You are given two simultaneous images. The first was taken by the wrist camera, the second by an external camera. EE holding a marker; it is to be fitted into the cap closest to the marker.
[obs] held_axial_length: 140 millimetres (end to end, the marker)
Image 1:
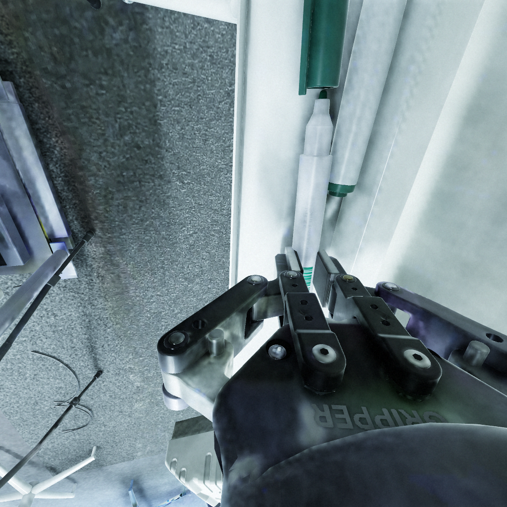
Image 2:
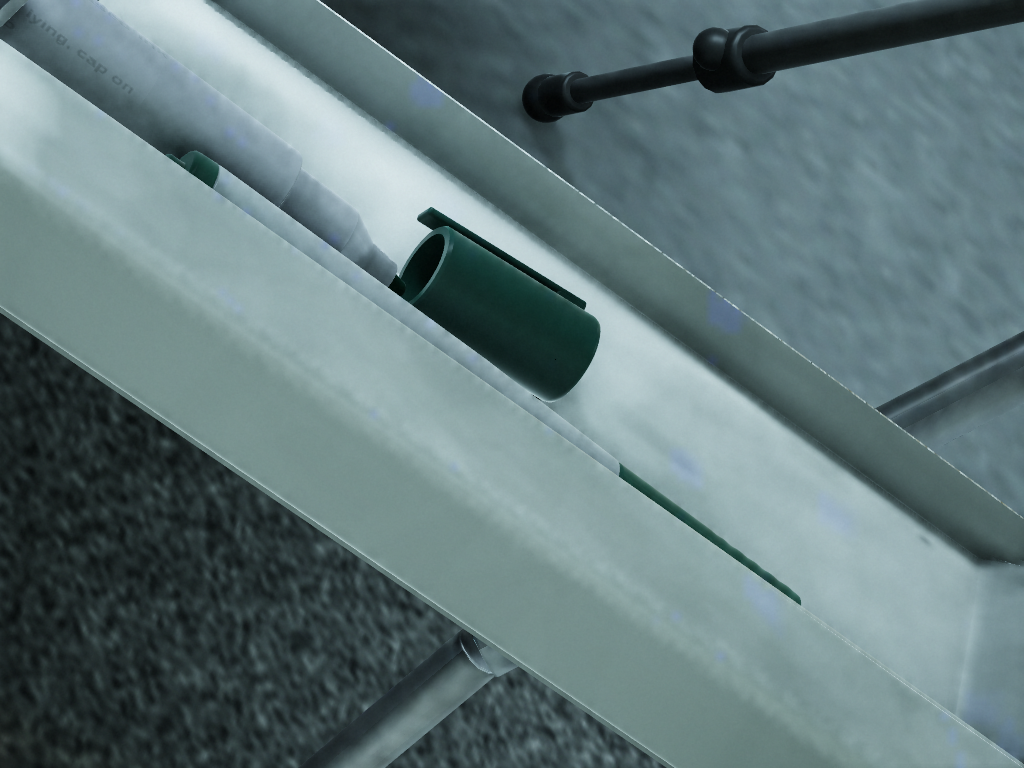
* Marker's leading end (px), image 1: (323, 90)
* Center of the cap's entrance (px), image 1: (319, 87)
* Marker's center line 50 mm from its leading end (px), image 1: (311, 191)
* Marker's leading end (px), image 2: (402, 293)
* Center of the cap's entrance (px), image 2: (420, 268)
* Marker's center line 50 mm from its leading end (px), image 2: (179, 126)
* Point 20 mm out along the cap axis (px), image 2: (327, 211)
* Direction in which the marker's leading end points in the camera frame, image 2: [0.74, 0.55, 0.38]
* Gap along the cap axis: 1 mm
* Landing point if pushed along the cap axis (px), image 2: (406, 295)
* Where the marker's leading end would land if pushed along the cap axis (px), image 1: (323, 88)

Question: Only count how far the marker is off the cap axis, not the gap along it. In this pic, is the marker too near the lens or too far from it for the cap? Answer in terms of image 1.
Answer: Too far

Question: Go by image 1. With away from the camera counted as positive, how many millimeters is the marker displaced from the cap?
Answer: 5 mm

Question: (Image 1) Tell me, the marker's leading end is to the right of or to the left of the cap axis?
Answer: Right

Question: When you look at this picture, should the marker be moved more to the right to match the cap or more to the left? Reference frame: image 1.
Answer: left

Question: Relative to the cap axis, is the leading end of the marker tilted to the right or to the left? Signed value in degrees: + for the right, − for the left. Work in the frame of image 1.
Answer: 1

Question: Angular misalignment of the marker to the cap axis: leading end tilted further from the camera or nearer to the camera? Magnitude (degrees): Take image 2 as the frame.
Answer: 0 deg
